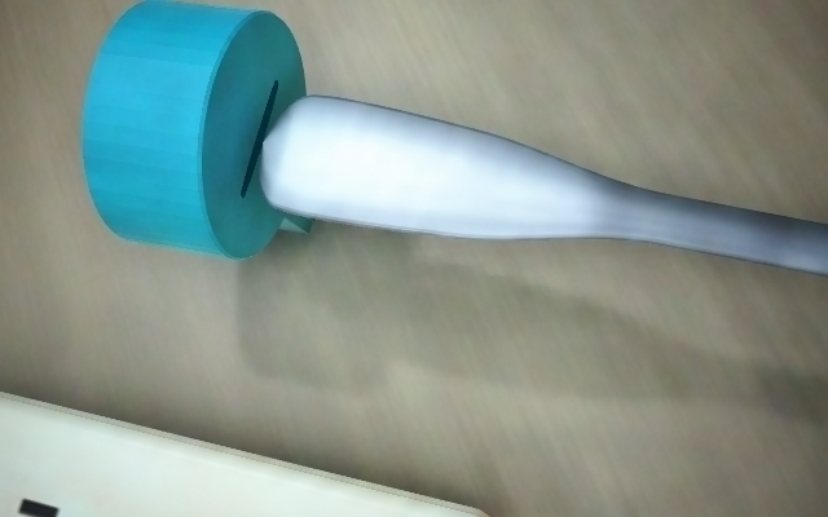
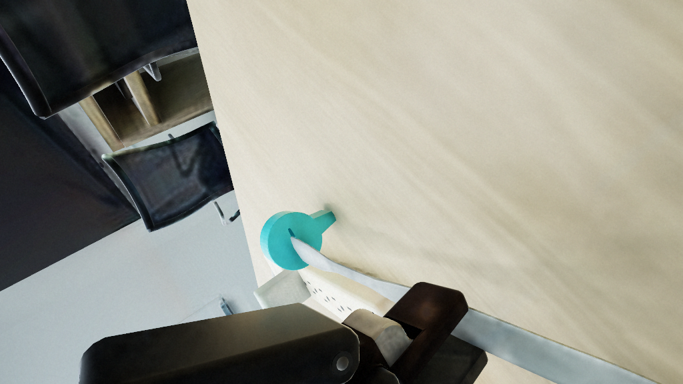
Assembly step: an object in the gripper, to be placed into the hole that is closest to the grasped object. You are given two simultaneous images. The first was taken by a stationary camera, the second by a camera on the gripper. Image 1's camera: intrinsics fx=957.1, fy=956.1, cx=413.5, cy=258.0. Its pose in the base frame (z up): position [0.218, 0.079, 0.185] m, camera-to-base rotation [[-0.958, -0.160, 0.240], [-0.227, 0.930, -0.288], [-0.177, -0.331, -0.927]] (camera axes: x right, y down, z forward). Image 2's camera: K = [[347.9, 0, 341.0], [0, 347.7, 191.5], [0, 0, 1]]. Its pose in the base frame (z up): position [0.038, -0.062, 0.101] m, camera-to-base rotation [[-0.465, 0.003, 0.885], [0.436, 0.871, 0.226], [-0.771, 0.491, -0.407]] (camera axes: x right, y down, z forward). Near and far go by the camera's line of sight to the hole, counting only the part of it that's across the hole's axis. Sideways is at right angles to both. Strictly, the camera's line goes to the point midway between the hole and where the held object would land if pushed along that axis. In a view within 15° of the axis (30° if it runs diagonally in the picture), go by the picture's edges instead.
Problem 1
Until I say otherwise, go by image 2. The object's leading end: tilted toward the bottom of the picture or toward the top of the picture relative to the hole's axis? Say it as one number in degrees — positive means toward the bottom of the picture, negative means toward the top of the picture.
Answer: -0.8
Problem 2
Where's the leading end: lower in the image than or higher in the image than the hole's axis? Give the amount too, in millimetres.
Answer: 5 mm lower
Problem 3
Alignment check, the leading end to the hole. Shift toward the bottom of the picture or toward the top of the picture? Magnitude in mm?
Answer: 5 mm up
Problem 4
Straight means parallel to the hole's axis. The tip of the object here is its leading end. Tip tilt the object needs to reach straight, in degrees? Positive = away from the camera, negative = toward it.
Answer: +3.8°
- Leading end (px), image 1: [264, 143]
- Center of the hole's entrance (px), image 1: [260, 138]
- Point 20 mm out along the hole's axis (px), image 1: [365, 153]
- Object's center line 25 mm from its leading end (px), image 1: [400, 173]
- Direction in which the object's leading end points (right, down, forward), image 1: [-0.95, -0.23, 0.23]
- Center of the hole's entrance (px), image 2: [296, 241]
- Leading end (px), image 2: [294, 247]
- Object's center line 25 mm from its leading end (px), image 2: [309, 253]
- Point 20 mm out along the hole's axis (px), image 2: [305, 244]
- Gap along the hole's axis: 3 mm
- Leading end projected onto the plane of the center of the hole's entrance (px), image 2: [293, 246]
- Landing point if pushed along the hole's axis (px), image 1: [249, 141]
